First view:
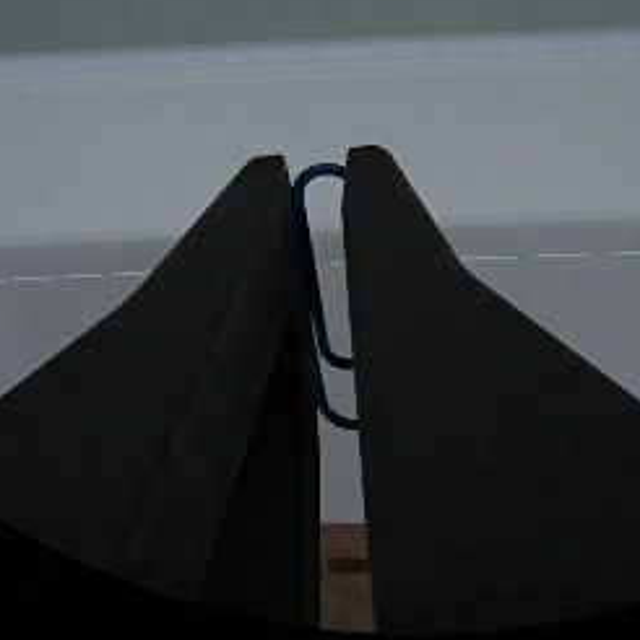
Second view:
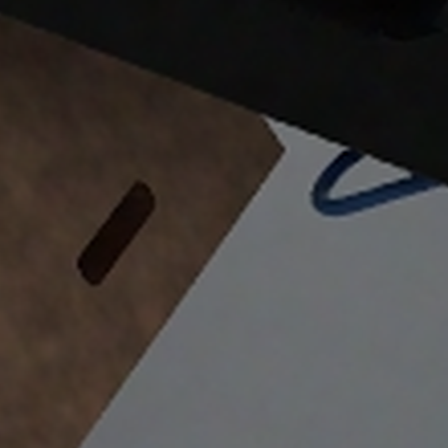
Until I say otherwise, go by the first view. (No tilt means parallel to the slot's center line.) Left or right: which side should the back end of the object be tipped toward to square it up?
Right
